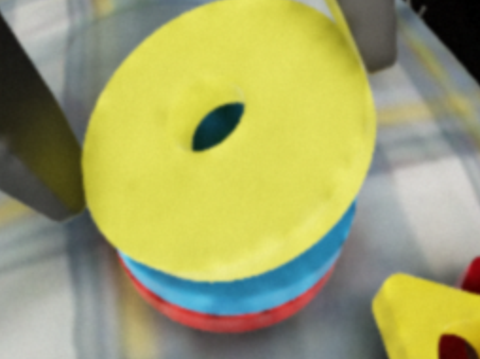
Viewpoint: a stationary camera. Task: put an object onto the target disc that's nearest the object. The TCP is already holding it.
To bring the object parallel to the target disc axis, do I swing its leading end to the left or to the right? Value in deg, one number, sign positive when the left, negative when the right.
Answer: 24
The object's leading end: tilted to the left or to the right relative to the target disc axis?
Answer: right
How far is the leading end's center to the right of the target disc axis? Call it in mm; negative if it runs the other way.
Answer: 0
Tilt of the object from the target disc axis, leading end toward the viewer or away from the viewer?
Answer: away
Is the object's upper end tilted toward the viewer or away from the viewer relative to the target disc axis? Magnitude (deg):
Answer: toward, 11 degrees
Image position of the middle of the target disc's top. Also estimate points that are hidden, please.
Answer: (228, 177)
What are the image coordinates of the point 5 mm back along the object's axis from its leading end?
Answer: (212, 121)
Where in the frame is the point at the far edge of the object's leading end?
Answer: (213, 36)
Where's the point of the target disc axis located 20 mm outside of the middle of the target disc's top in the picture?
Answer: (223, 89)
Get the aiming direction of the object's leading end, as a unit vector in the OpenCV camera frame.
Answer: [0.45, 0.19, 0.87]
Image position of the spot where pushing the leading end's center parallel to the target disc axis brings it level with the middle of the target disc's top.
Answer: (229, 180)
